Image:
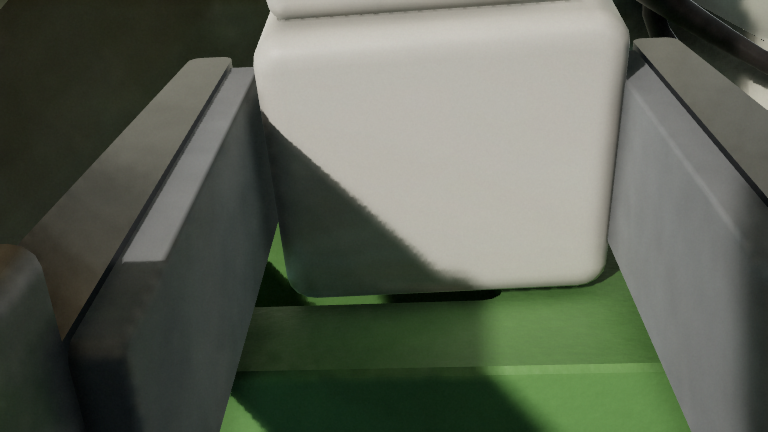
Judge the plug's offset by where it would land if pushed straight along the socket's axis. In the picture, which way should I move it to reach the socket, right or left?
left
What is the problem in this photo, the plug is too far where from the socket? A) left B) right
B
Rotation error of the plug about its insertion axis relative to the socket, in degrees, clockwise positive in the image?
-4
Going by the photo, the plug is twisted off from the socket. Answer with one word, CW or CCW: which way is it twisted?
CCW
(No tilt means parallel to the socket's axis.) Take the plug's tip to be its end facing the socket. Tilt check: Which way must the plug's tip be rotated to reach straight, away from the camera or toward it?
The tip must be rotated 13° toward the camera.
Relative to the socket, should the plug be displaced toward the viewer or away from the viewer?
Away from the viewer
